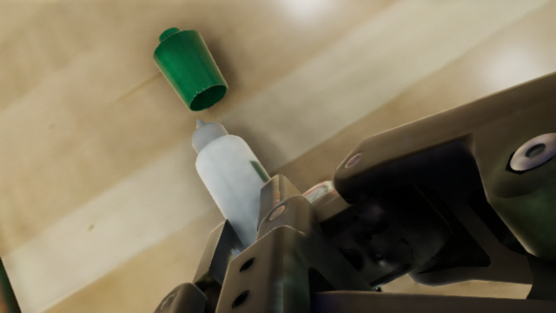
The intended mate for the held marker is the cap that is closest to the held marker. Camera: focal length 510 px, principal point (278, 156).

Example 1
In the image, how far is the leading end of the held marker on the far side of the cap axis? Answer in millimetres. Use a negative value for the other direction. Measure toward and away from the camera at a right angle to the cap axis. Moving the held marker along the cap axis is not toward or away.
0

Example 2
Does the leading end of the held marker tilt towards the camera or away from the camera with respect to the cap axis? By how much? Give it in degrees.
14° away

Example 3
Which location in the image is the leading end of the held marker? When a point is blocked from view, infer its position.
(197, 119)

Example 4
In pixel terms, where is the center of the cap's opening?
(208, 98)

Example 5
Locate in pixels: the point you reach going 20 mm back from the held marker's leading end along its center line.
(226, 164)

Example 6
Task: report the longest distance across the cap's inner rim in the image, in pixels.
41

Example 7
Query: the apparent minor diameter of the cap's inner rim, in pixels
17

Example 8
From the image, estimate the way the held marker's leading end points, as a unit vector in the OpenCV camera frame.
[-0.52, -0.72, 0.47]

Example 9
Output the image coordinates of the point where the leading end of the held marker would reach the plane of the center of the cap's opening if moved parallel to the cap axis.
(191, 108)

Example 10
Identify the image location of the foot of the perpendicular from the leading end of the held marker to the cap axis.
(215, 109)

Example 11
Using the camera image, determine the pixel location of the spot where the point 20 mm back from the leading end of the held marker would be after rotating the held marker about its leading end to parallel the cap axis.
(228, 170)
